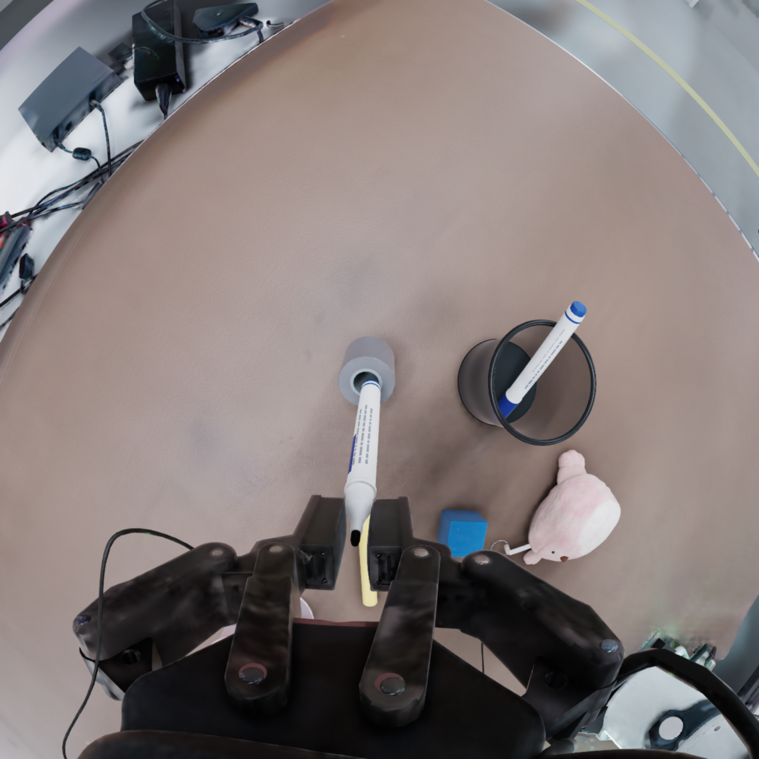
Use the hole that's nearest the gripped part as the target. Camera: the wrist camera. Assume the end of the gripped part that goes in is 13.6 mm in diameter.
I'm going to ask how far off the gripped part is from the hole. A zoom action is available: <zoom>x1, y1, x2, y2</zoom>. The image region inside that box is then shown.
<zoom>330, 340, 430, 440</zoom>
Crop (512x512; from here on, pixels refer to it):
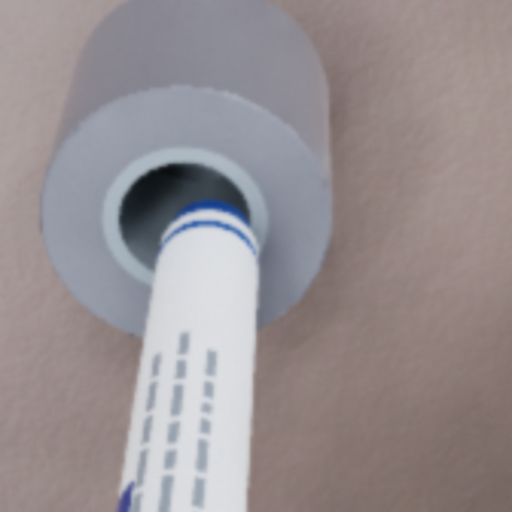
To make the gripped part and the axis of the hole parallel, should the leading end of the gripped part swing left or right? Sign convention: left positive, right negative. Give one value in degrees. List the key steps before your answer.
Leading end at (211, 236)
50 mm back along its center line: (189, 435)
If it were straight, that would be at (192, 438)
The difference has a component of 3.1 px left
At about 8.71 px/mm, that's 3.1 / 8.71 = 0.4 mm
Its tail end leans asin(0.4 / 50) = 0° that way
Answer: 0
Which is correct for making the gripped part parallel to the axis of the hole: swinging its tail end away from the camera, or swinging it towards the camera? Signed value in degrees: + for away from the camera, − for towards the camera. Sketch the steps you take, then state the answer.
If it were straight, the gripped part would be seen about 28° from end-on
It's seen about 28° from end-on
Its tail end leans 28 - 28 = 0°
Answer: 0
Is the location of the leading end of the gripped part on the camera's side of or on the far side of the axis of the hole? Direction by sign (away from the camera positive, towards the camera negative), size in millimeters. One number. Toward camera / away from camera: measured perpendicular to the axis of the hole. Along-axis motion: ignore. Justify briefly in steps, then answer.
Leading end at (211, 236), hole at (184, 221)
Gap along the axis ≈ 0.2 mm
Pushed straight in, it lands at (211, 235)
Its miss has a component of 10.9 px away from the camera
Scale that way ≈ 6.44 px/mm
Offset = 10.9 / 6.44 = 1.7 mm
Answer: 1.7
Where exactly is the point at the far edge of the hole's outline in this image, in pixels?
(179, 279)
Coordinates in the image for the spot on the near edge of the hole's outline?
(190, 162)
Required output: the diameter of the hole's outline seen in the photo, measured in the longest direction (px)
132
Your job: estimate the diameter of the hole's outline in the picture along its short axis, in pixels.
116
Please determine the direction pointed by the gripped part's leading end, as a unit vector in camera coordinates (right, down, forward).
[0.03, -0.45, 0.89]
